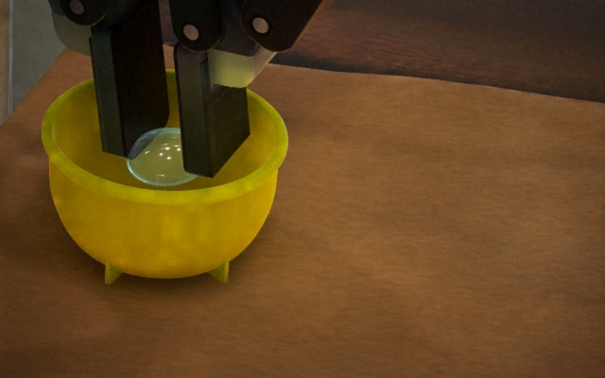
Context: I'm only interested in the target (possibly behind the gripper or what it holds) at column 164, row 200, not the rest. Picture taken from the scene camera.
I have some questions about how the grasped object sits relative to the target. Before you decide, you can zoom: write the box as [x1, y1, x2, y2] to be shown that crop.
[120, 110, 230, 220]
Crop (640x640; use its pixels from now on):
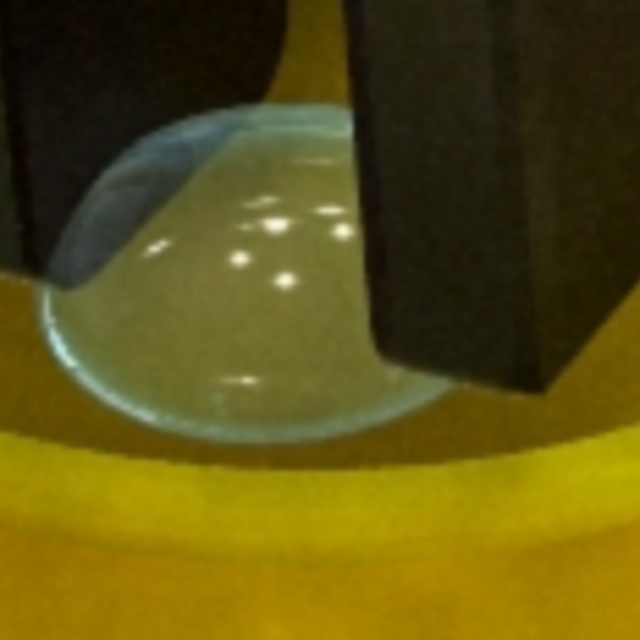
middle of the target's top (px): (260, 527)
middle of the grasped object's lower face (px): (283, 327)
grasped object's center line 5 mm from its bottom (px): (273, 233)
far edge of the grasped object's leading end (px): (288, 188)
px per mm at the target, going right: 23.5
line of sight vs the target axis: 57°
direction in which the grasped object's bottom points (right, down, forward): [0.05, 0.79, 0.61]
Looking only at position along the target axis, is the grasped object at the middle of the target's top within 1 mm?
no
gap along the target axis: 10 mm
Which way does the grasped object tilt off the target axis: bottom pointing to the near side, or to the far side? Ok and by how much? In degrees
far side, 5°
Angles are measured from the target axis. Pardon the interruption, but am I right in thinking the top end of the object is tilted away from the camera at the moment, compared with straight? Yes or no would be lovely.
No
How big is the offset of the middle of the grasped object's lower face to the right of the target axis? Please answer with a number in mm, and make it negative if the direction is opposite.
1
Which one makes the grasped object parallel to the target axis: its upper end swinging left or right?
right
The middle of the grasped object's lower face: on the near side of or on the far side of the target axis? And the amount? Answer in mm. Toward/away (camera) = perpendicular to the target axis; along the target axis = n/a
far side, 1 mm
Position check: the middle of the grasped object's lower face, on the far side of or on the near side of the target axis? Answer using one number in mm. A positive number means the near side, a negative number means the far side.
-1
